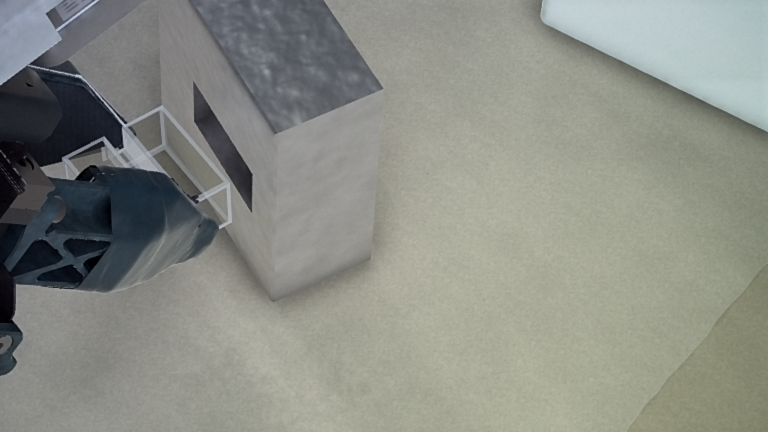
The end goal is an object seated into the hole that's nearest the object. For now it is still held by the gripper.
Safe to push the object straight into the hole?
Not yet. Tilt the object's tail end 5° toward the top of the picture and 4° further from the camera, pivoting on its leading end. Roll it 4° clockwise, as seen from its tail end. Move the object 0.13 cm toward the top of the picture and 0.37 cm nearer to the camera. Then push it straight in.
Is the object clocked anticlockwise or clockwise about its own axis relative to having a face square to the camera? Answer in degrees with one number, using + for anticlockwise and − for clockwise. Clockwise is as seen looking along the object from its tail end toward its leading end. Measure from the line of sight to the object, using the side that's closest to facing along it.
35
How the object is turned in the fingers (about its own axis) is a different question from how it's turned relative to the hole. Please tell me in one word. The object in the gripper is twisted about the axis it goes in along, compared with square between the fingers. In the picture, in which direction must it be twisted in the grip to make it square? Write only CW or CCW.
CW
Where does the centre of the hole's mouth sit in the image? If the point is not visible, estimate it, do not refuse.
[222, 147]
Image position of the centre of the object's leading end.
[197, 163]
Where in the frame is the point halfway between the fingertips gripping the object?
[164, 182]
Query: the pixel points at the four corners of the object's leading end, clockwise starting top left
[162, 105], [229, 182], [232, 222], [165, 144]
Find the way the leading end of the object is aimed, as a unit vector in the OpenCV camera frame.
[0.81, -0.46, 0.36]
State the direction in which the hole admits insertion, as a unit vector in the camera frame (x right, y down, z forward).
[0.87, -0.38, 0.31]
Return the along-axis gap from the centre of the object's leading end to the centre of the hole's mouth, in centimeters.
0.63
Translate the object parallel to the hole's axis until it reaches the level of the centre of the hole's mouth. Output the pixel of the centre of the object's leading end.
[220, 153]
